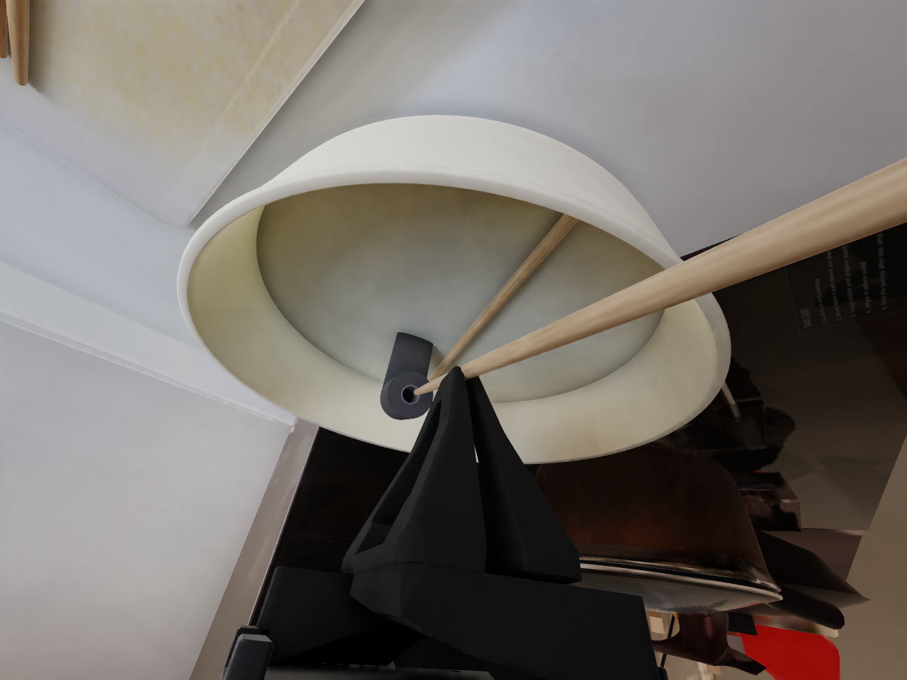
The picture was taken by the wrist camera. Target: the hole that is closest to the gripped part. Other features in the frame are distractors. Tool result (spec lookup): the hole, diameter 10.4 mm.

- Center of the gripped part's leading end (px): x=416, y=392
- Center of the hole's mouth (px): x=410, y=394
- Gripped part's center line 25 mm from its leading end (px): x=430, y=386
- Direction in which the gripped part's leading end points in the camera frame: [-0.40, 0.26, 0.88]
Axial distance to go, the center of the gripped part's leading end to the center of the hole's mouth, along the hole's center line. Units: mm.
Unclear when looking along the axis: roughly 0 to 20 mm. A side view would help.
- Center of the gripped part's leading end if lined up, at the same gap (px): x=415, y=392
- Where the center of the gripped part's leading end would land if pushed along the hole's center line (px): x=411, y=394
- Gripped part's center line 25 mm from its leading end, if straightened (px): x=427, y=388
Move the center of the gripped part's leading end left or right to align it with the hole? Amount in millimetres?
0 mm
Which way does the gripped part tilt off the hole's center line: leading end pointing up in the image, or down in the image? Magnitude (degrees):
2 degrees down
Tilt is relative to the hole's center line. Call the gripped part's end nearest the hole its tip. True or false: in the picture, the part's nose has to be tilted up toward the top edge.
True
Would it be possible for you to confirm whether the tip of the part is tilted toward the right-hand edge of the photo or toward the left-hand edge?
It is tilted toward the left-hand edge.
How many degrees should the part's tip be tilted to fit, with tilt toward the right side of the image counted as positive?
4°
